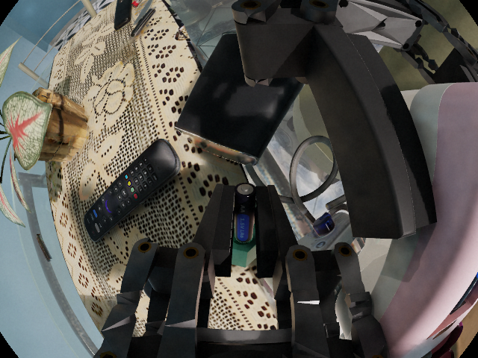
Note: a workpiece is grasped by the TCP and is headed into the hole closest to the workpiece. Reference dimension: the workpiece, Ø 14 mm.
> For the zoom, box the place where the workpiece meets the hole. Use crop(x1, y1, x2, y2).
crop(210, 180, 310, 280)
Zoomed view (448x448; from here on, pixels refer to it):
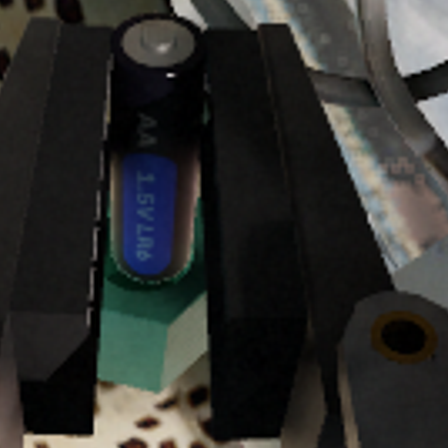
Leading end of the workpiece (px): (151, 251)
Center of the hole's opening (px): (142, 248)
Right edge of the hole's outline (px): (194, 251)
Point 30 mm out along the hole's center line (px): (149, 143)
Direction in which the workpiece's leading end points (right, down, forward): [0.00, 0.80, 0.61]
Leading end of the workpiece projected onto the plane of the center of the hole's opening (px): (150, 259)
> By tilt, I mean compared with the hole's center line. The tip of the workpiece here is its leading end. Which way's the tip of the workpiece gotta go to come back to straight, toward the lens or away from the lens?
Away
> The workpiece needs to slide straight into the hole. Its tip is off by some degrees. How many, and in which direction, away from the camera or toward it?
3 degrees, toward the camera.
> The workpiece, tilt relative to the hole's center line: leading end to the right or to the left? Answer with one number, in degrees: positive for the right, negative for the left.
+2
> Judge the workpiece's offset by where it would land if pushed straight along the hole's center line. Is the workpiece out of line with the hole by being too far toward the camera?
Yes
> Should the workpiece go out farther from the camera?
Yes
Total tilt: 4°
